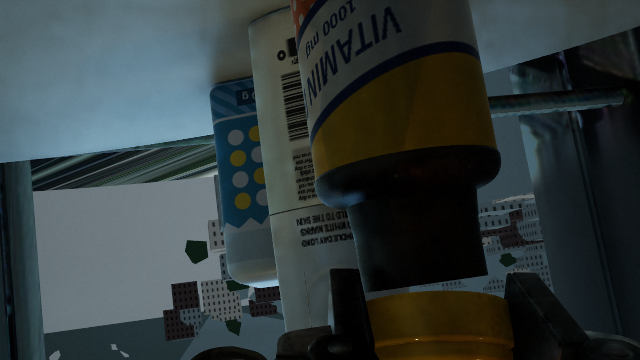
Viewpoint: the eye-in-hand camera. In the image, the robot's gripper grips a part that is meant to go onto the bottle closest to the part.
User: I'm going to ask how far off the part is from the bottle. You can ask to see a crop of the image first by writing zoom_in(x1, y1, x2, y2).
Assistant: zoom_in(320, 140, 540, 360)
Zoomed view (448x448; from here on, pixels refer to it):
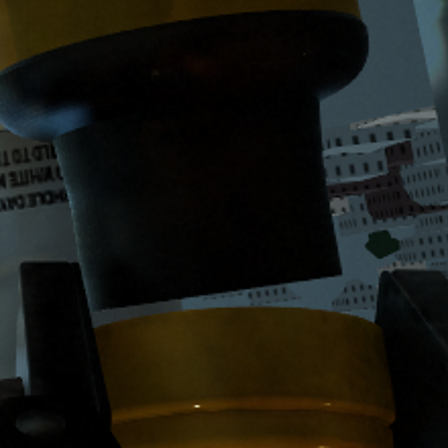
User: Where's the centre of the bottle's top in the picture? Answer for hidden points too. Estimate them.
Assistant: (213, 294)
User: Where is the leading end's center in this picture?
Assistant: (217, 349)
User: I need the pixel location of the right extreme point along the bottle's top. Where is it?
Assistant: (344, 276)
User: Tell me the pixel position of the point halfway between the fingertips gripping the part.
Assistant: (221, 340)
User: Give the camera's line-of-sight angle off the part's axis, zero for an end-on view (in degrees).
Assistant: 77.1
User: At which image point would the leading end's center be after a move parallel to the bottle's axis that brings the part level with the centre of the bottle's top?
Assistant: (208, 295)
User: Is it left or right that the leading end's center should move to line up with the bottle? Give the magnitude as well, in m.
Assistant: 0.0006 m right
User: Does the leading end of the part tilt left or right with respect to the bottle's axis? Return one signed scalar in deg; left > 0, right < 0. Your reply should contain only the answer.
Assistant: -3.9
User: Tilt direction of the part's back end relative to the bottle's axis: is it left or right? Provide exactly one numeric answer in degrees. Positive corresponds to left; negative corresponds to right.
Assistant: 3.9
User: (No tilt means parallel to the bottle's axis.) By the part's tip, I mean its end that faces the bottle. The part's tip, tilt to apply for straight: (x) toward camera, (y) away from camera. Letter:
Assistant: x
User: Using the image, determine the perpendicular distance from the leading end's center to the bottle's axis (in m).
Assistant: 0.0006
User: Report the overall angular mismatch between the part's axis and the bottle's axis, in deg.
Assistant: 15.6
